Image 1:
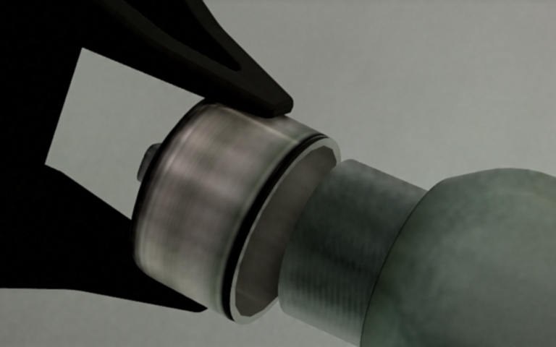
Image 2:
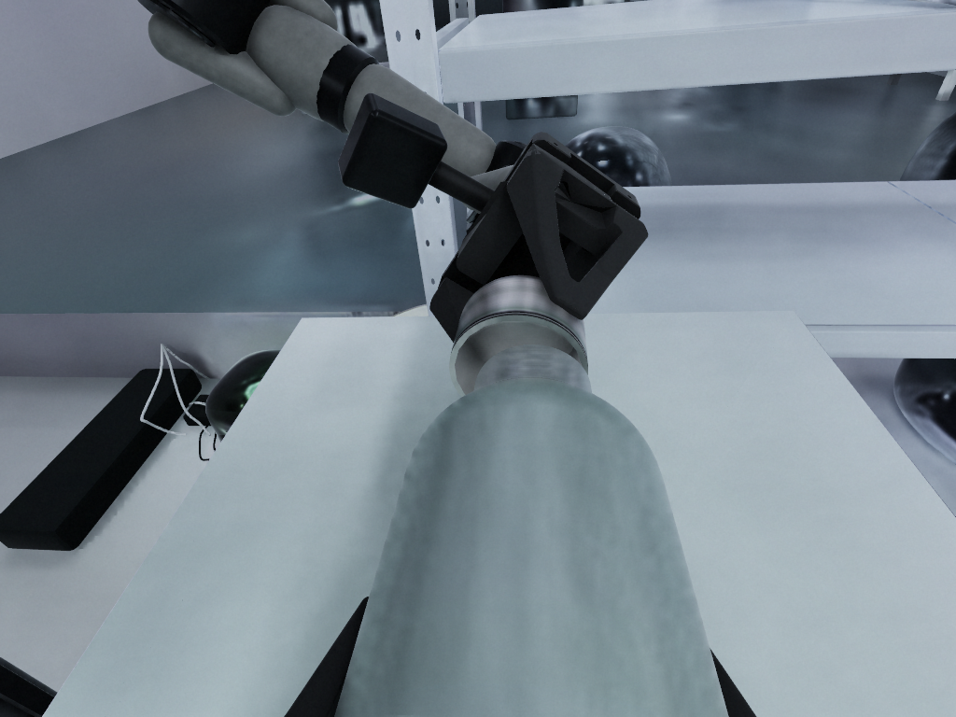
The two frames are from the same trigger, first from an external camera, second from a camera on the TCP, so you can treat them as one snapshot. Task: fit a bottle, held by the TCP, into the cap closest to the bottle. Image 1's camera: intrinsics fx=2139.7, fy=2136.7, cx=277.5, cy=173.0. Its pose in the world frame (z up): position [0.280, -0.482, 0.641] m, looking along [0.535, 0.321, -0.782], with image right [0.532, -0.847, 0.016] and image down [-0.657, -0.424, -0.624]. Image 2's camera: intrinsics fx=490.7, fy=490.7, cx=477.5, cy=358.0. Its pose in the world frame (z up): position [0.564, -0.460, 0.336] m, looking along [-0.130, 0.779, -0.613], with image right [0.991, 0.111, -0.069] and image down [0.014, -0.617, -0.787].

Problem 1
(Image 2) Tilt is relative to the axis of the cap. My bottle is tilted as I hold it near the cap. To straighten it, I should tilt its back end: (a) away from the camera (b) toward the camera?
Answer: a
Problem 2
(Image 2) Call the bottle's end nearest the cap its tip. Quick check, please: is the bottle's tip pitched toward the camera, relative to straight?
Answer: No
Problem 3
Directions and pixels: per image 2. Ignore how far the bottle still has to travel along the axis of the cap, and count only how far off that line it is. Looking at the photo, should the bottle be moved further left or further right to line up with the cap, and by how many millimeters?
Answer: Further left, 5.8 mm
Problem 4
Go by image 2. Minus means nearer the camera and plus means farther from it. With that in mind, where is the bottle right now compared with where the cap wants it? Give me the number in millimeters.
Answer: +3.3 mm
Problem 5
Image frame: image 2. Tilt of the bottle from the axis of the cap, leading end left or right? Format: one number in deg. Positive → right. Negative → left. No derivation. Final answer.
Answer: -1
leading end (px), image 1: (321, 237)
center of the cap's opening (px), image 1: (286, 231)
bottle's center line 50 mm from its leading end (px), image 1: (501, 316)
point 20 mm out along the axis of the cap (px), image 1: (355, 267)
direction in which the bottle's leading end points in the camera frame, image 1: [-0.85, -0.37, 0.37]
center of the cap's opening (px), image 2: (517, 373)
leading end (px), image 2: (532, 393)
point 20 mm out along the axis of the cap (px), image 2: (514, 410)
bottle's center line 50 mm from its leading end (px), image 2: (530, 504)
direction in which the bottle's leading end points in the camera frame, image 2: [0.10, -0.56, 0.82]
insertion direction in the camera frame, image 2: [0.12, -0.62, 0.78]
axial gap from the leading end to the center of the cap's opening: 6.9 mm
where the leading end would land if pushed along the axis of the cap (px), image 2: (532, 380)
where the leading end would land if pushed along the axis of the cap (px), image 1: (298, 225)
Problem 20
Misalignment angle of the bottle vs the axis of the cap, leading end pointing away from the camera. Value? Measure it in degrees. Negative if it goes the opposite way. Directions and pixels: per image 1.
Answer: +3
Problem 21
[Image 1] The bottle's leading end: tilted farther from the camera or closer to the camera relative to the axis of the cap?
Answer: farther
